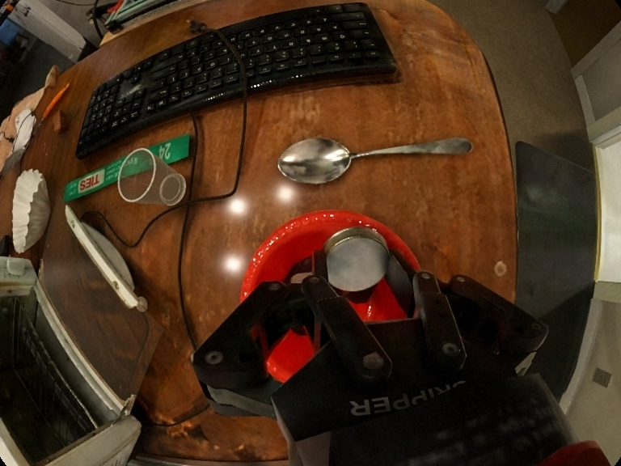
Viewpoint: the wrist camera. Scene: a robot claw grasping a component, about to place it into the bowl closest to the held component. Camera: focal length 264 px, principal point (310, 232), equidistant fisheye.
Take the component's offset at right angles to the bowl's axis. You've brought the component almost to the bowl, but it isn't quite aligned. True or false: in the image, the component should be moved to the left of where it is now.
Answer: True
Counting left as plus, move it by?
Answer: 13.9 mm
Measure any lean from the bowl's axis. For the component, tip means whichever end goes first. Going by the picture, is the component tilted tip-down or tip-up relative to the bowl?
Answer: tip-up
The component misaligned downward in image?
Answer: No
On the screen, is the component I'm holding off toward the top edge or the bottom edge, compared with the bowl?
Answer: top
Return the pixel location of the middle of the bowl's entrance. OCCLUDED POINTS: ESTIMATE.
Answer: (334, 310)
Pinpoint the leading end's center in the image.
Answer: (354, 256)
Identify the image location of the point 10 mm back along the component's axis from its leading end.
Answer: (356, 265)
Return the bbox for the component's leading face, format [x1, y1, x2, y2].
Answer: [320, 225, 387, 282]
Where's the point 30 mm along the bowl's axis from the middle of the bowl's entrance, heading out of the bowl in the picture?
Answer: (332, 320)
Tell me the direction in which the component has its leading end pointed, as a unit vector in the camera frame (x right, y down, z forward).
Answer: [-0.01, -0.49, 0.87]
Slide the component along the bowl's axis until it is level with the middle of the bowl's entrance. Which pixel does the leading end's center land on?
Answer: (353, 256)
